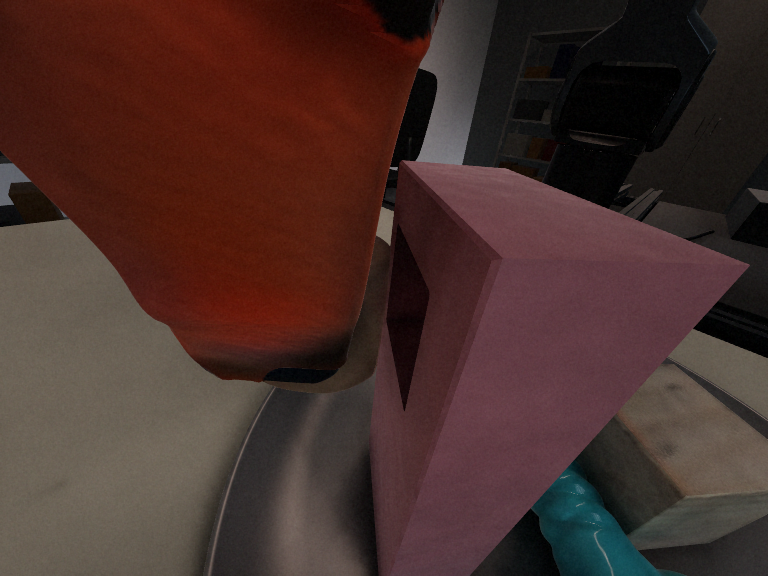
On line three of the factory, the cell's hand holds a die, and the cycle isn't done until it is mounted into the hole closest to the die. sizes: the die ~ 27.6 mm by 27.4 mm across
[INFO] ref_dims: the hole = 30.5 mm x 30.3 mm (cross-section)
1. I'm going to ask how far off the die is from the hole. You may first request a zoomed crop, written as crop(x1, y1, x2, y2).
crop(180, 140, 540, 500)
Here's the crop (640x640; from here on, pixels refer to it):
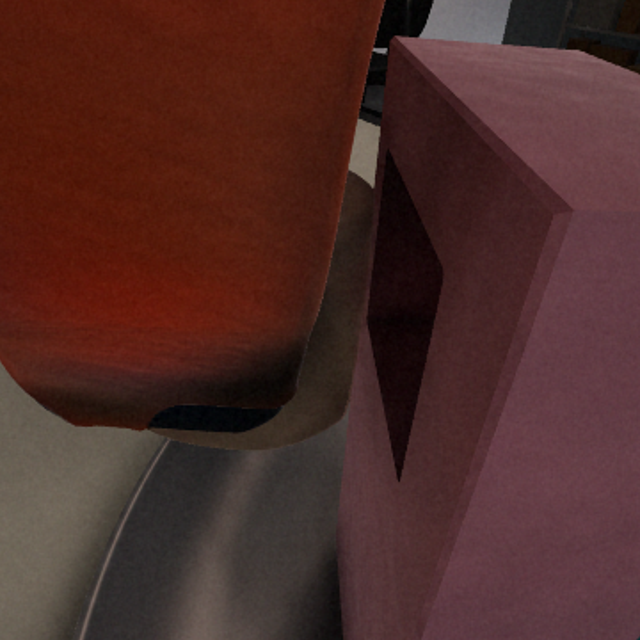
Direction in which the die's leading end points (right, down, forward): [0.99, 0.13, 0.03]
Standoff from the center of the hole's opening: 4.0 mm
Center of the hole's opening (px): [392, 303]

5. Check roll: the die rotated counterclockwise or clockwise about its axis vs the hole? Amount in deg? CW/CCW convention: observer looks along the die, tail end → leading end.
1.5° counterclockwise
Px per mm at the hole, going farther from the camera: 1.6

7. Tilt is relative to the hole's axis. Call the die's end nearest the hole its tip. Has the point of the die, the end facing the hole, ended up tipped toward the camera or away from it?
Toward the camera

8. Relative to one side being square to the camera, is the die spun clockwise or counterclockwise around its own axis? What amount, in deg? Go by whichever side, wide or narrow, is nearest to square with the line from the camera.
35.3° clockwise
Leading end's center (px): [360, 301]
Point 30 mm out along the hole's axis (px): [141, 304]

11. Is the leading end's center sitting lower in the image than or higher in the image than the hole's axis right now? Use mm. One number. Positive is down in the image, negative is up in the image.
-0.3

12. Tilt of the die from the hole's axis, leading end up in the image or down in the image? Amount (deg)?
7.4° down

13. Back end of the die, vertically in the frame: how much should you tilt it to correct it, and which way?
7.4°, down
